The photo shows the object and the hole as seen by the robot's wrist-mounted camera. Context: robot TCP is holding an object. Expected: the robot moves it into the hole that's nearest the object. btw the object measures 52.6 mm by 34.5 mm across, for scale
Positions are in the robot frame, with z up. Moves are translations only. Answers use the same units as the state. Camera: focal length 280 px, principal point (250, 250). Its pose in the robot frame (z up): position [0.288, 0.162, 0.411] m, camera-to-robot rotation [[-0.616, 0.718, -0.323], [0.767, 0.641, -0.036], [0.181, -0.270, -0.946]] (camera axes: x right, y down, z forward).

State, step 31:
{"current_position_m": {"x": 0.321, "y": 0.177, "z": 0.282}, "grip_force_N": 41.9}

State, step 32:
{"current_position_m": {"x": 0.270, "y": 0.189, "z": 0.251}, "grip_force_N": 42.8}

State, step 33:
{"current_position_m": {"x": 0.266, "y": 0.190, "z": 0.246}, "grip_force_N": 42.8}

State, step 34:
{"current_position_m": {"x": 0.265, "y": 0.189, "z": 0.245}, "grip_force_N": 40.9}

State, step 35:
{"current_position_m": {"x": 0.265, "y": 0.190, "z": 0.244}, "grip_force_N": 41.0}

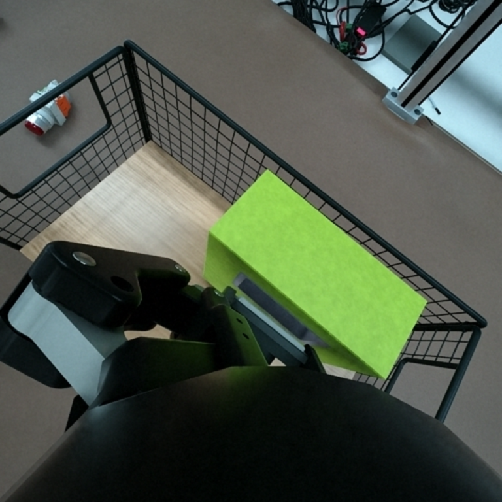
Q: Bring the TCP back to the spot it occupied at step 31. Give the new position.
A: {"x": 0.321, "y": 0.177, "z": 0.282}
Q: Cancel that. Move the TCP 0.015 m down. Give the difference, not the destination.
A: {"x": 0.000, "y": 0.000, "z": -0.015}
